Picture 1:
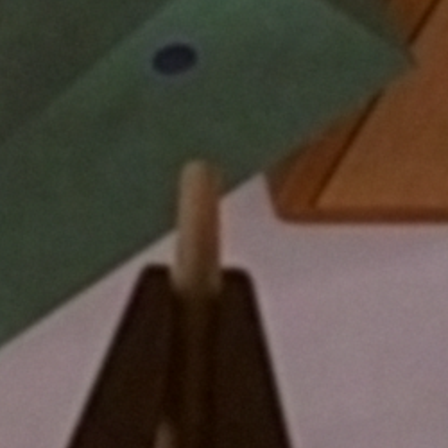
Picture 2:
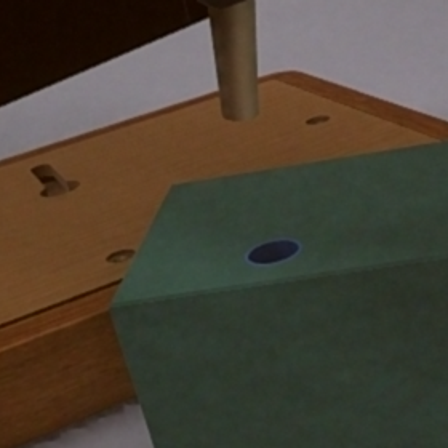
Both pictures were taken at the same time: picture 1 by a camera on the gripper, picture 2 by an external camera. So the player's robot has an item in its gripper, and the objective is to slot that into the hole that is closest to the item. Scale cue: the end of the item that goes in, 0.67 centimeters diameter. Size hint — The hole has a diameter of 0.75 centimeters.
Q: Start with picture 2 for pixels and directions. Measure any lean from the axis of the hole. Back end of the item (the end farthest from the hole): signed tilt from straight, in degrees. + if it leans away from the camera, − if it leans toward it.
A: -10°

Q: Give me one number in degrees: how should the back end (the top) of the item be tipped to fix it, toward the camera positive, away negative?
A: -10°

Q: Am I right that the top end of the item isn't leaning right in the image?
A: No

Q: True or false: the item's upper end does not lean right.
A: false
